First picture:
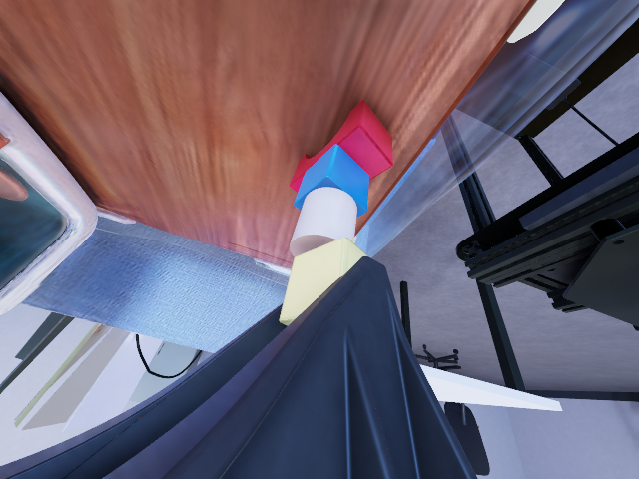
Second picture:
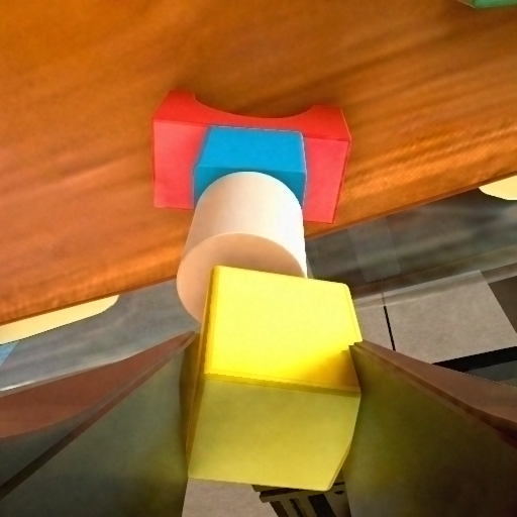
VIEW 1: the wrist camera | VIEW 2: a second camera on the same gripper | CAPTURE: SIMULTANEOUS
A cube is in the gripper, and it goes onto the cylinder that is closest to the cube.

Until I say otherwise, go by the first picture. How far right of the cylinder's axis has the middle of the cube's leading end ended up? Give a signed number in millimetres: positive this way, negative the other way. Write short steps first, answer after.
Leading end at (340, 264), cylinder at (320, 254)
Gap along the axis ≈ 3.4 mm
Pushed straight on, it lands at (341, 257)
Its miss has a component of 21.1 px right
Scale that way ≈ 2.24 px/mm
Offset = 21.1 / 2.24 = 9.4 mm
Answer: 9.4
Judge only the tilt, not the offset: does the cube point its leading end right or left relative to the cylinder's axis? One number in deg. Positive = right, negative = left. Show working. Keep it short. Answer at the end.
Leading end at (340, 264)
10 mm back along its center line: (338, 285)
If it were straight, that would be at (337, 285)
The difference has a component of 1.2 px right
At about 2.47 px/mm, that's 1.2 / 2.47 = 0.5 mm
Its tail end leans asin(0.5 / 10) = 3° that way, so its leading end points left
Answer: -3
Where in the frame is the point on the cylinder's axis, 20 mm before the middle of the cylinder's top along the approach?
(311, 296)
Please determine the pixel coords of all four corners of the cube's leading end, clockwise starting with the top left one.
(292, 256), (346, 234), (388, 272), (336, 285)
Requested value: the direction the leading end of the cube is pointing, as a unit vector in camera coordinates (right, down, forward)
[0.13, -0.79, 0.60]
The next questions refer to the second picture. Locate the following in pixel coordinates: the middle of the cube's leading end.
(267, 326)
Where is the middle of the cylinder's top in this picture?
(241, 289)
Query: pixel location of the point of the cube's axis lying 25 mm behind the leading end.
(269, 425)
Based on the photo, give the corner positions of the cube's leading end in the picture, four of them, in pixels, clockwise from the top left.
(210, 261), (350, 281), (314, 379), (195, 365)
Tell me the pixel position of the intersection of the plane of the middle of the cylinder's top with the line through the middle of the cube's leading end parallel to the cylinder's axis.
(267, 316)
